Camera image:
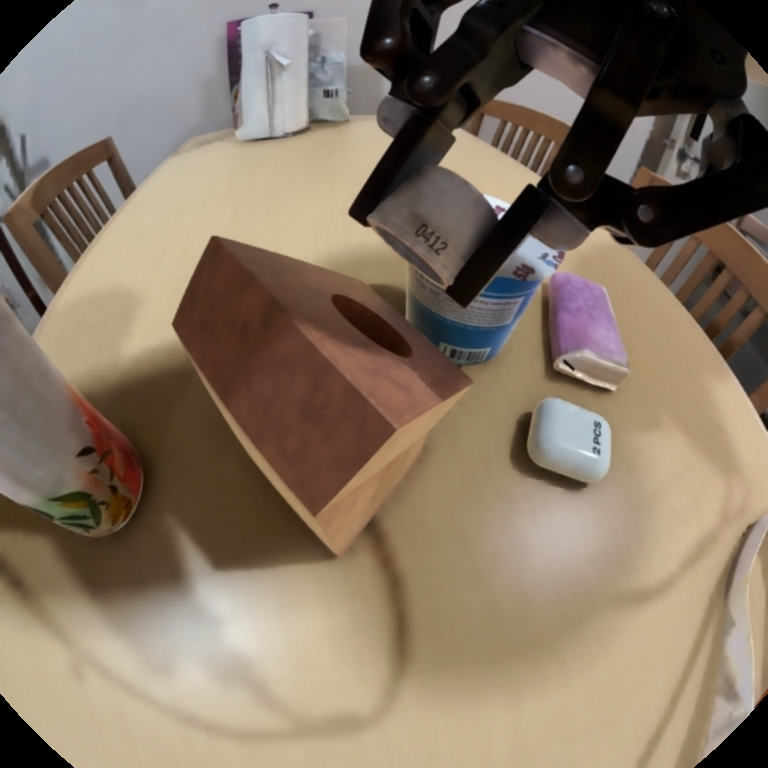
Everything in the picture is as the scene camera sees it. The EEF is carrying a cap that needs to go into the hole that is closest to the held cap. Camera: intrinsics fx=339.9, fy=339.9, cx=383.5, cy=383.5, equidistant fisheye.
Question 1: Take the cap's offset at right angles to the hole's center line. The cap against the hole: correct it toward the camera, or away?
away

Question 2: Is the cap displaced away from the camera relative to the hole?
No

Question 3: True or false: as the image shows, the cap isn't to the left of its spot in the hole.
False

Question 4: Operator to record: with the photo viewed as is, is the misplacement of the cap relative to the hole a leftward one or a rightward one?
Leftward

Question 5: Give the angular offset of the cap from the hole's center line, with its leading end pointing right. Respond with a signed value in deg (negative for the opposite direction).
-3

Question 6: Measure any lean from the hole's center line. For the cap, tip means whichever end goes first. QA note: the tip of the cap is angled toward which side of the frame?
Left

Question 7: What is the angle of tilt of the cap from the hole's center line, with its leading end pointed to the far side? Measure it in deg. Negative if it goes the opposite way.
-9

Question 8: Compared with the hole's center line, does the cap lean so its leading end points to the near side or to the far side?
near side

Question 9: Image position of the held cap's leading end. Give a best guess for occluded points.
(409, 255)

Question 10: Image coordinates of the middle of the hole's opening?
(373, 324)

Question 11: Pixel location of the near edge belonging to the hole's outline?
(365, 336)

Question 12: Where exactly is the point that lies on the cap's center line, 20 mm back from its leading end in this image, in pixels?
(454, 206)

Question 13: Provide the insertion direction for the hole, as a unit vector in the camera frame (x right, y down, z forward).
[-0.60, 0.72, 0.35]

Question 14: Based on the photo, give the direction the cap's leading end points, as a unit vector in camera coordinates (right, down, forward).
[-0.65, 0.73, 0.20]

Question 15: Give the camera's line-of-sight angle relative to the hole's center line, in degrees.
76 deg

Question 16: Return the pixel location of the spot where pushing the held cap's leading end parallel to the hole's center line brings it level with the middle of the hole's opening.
(358, 323)

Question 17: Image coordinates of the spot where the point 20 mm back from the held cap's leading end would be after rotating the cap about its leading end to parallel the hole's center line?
(452, 202)

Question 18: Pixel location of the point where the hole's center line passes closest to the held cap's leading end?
(420, 263)
